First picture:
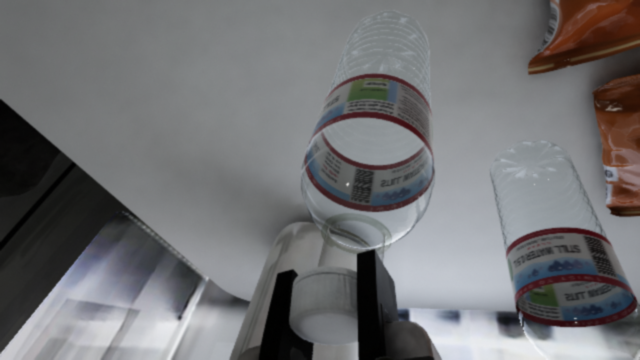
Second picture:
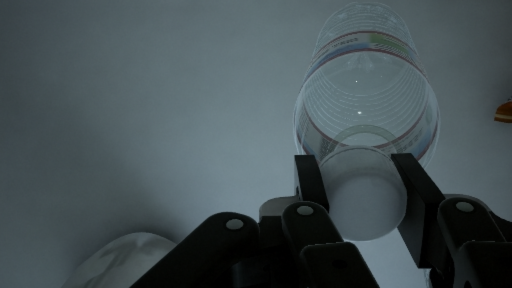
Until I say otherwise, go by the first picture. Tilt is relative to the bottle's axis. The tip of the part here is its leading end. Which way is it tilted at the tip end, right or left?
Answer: left

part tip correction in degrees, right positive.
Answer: 8

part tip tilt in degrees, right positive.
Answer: -8

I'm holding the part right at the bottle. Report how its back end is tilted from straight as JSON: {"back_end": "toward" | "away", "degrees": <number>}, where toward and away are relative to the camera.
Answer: {"back_end": "toward", "degrees": 6}

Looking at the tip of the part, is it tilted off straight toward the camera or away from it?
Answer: Away

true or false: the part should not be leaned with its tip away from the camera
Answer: true

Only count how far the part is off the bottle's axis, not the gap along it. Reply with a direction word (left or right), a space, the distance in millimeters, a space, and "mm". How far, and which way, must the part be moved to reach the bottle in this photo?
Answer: right 6 mm

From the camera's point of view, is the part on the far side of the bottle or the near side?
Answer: The near side

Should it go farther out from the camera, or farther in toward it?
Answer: Farther out from the camera, 2 mm.

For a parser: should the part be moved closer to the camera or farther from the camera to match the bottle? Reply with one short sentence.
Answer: It should be moved farther from the camera.
